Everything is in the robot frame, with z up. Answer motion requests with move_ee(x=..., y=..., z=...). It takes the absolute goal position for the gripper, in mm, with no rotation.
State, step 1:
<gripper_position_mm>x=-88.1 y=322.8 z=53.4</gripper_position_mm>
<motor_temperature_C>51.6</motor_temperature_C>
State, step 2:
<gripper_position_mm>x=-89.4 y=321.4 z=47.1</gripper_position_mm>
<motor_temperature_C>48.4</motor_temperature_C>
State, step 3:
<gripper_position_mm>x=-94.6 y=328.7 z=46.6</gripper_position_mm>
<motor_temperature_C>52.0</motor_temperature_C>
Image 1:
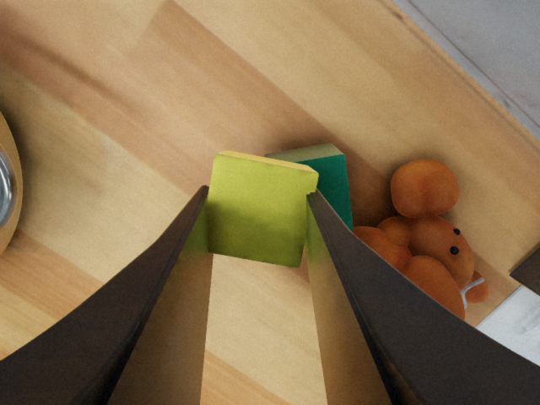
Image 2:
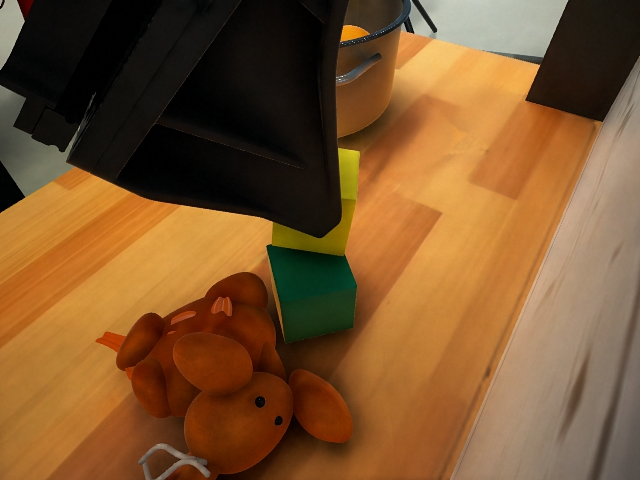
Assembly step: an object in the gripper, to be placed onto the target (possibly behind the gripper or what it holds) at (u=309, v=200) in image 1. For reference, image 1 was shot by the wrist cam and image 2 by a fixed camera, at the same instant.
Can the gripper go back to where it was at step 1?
move_ee(x=-88.1, y=322.8, z=53.4)
